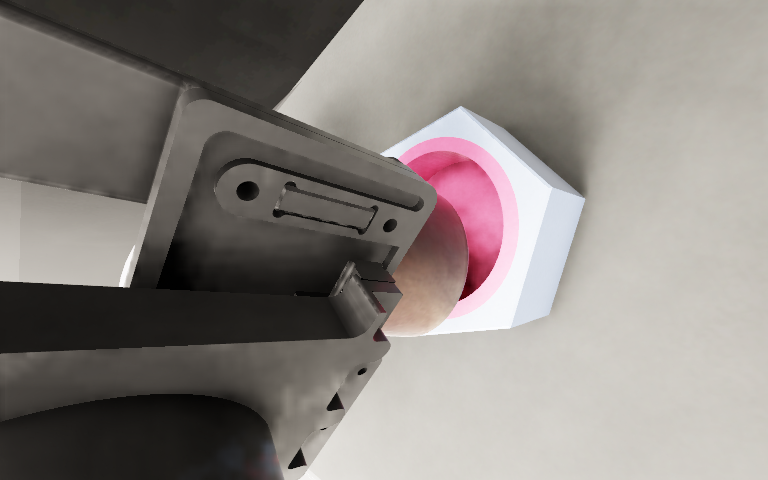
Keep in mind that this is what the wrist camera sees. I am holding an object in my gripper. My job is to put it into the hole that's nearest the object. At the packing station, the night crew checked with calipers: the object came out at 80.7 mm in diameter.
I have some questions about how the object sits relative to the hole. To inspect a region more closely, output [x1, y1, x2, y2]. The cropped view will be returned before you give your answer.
[270, 110, 610, 450]
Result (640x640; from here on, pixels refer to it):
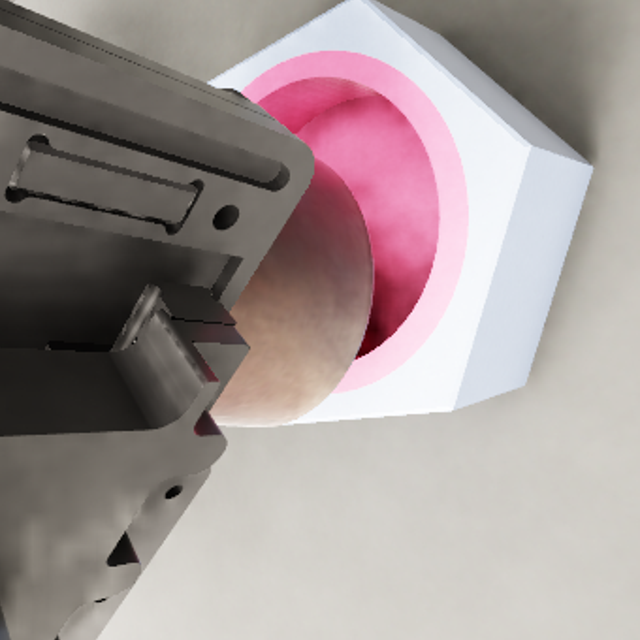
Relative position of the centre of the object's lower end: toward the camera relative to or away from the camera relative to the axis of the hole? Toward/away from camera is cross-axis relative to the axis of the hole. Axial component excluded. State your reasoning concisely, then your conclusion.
Leading end at (262, 285), hole at (303, 222)
Gap along the axis ≈ 9.1 mm
Pushed straight in, it lands at (282, 284)
Its miss has a component of 20.2 px away from the camera
Scale that way ≈ 2.64 px/mm
Offset = 20.2 / 2.64 = 7.7 mm
Answer: away
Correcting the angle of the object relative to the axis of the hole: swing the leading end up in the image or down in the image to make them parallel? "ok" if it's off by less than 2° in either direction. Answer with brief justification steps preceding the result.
Leading end at (262, 285)
10 mm back along its center line: (237, 281)
If it were straight, that would be at (240, 286)
The difference has a component of 4.8 px up in the image
At about 3.5 px/mm, that's 4.8 / 3.5 = 1.4 mm
Its rear end leans asin(1.4 / 10) = 8° that way, so its leading end points down in the image
Answer: up
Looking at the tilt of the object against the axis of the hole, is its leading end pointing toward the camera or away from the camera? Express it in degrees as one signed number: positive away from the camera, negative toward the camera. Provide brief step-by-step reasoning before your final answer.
Leading end at (262, 285)
10 mm back along its center line: (237, 281)
If it were straight, that would be at (240, 286)
The difference has a component of 2.5 px away from the camera
At about 2.59 px/mm, that's 2.5 / 2.59 = 1.0 mm
Its rear end leans asin(1.0 / 10) = 6° that way, so its leading end points toward the camera
Answer: -6
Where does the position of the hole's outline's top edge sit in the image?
(305, 78)
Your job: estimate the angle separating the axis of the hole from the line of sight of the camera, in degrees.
37°
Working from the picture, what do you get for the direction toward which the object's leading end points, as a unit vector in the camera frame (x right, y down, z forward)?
[0.76, 0.16, 0.63]
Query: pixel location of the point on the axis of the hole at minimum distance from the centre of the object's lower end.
(284, 221)
